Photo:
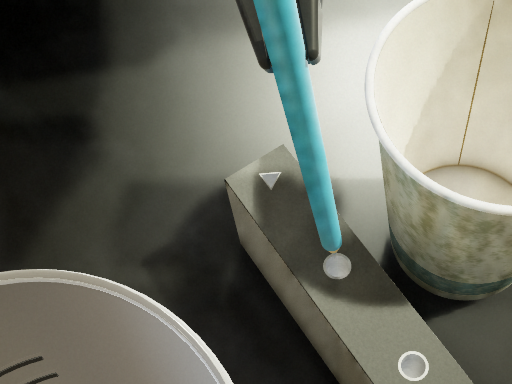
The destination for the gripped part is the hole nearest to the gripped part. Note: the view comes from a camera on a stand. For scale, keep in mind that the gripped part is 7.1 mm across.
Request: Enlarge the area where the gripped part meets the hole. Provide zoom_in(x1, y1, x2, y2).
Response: zoom_in(290, 200, 400, 310)
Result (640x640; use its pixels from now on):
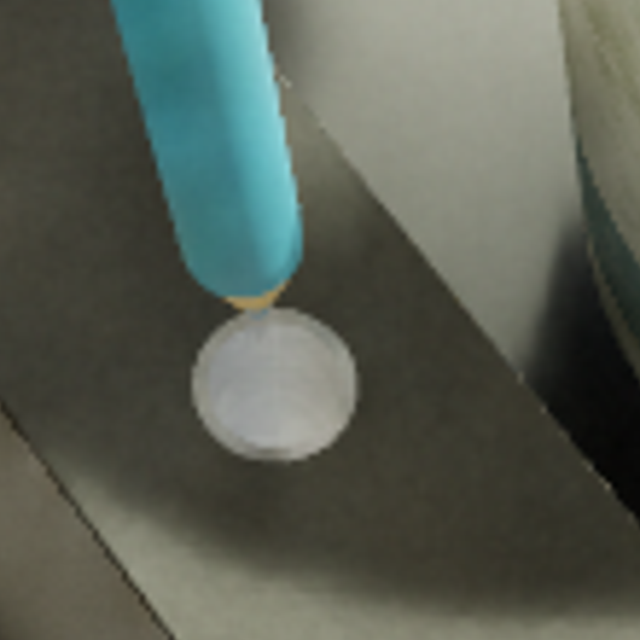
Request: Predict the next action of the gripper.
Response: Swing the gripped part's upper end 4° right and 7° away from the camera, pivoting on its lower end. Move the gripped part 1.0 mm right and 3.9 mm toward the camera. Then slide it straight in.
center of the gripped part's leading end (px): (258, 309)
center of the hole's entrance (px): (274, 384)
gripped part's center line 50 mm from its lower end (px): (194, 38)
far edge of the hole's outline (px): (274, 322)
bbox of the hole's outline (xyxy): [207, 322, 341, 447]
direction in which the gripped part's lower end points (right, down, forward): [0.16, 0.35, 0.93]
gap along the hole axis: 2.4 mm
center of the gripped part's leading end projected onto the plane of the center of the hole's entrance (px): (258, 324)
